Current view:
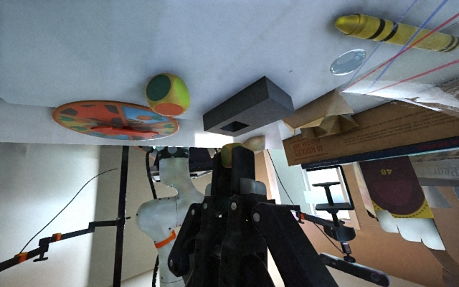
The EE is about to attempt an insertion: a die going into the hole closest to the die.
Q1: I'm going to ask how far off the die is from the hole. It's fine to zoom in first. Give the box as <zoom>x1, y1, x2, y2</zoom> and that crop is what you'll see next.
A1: <zoom>160, 70, 260, 170</zoom>
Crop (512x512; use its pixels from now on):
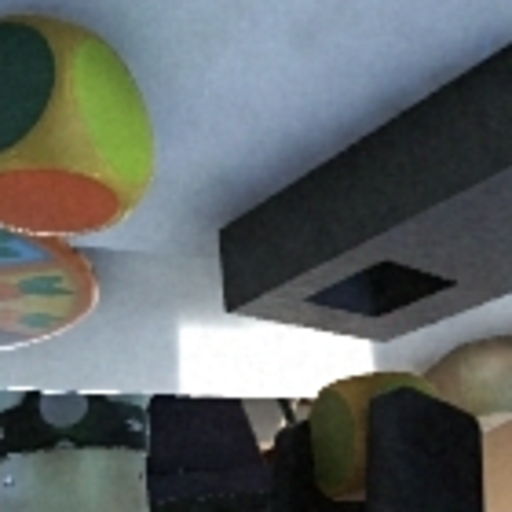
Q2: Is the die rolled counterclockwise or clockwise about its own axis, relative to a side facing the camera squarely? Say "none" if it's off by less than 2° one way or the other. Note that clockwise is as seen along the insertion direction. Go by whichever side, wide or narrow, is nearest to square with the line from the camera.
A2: clockwise
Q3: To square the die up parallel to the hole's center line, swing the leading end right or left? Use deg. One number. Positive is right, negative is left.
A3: 0
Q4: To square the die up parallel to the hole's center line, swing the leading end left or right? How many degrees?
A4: 0°
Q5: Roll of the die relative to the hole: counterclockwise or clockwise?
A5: counterclockwise
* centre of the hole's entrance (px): (380, 291)
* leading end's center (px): (370, 385)
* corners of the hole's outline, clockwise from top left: (299, 300), (384, 259), (460, 283), (376, 318)
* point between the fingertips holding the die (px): (373, 423)
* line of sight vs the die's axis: 76°
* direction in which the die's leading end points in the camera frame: [-0.12, -0.96, 0.26]
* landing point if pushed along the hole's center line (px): (358, 295)
